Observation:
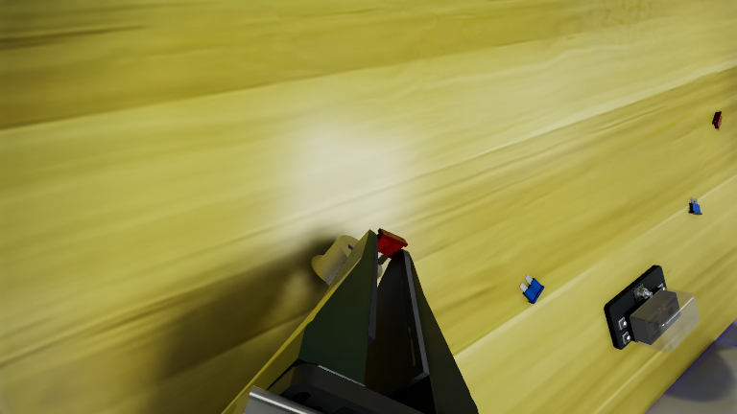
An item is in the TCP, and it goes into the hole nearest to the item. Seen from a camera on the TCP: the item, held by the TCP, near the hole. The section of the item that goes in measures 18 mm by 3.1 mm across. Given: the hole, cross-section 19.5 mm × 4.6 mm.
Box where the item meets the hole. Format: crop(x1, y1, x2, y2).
crop(320, 210, 440, 330)
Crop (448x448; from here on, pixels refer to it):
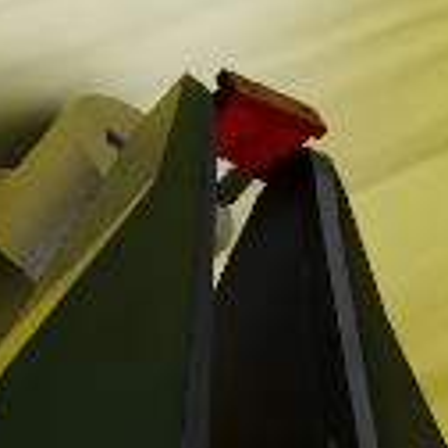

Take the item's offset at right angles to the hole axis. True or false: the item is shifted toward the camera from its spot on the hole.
True

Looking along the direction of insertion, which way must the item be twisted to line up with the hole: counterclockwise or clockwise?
clockwise

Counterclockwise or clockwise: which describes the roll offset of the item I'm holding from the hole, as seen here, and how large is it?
Counterclockwise, 21°.

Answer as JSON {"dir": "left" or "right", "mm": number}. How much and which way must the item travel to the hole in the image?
{"dir": "left", "mm": 7.2}

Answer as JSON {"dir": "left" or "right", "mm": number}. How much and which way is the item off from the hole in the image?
{"dir": "right", "mm": 7.2}

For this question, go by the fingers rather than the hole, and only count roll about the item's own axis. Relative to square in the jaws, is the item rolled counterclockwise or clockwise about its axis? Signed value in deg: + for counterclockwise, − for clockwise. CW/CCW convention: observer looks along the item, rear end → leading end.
+21
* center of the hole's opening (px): (155, 167)
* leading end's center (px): (194, 195)
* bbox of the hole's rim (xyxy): [106, 127, 204, 206]
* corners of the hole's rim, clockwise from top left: (106, 127), (201, 190), (204, 206), (107, 143)
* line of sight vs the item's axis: 65°
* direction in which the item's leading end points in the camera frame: [-0.60, 0.75, 0.29]
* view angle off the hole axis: 68°
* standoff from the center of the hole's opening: 6.2 mm
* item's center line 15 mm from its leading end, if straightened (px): (260, 122)
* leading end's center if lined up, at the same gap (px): (180, 139)
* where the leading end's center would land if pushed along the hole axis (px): (167, 225)
